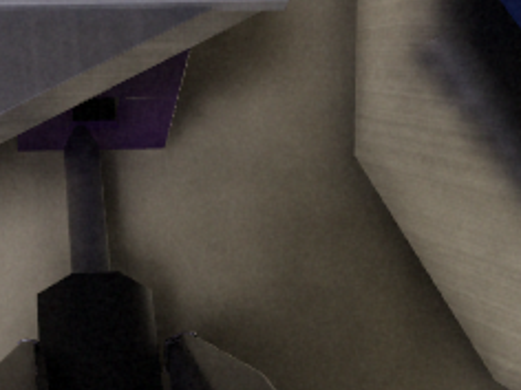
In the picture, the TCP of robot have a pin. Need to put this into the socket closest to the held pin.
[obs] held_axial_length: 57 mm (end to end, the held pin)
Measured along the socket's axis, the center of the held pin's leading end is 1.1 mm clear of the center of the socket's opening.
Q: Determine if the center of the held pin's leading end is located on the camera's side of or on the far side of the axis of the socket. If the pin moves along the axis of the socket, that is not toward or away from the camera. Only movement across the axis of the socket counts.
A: far side

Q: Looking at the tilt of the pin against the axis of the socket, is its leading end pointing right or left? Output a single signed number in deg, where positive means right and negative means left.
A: -1.5

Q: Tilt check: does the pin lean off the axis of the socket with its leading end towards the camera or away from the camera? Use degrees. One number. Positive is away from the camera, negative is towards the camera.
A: 11.3

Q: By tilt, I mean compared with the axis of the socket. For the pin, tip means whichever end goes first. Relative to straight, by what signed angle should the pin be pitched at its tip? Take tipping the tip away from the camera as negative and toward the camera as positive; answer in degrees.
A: +11.3°

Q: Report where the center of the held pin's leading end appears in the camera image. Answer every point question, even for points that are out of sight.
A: (79, 128)

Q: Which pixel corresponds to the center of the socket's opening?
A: (95, 112)

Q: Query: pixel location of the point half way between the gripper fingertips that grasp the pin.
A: (98, 381)

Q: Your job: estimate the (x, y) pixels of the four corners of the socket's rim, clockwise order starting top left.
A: (73, 100), (119, 99), (116, 124), (72, 125)

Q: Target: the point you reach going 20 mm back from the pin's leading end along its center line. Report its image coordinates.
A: (88, 243)

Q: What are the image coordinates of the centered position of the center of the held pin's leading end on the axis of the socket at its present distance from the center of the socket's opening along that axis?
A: (95, 119)

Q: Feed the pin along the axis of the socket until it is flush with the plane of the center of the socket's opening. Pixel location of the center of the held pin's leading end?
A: (79, 122)

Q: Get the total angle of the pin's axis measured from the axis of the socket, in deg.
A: 11.4

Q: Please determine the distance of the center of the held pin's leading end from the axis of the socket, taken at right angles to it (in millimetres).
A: 3
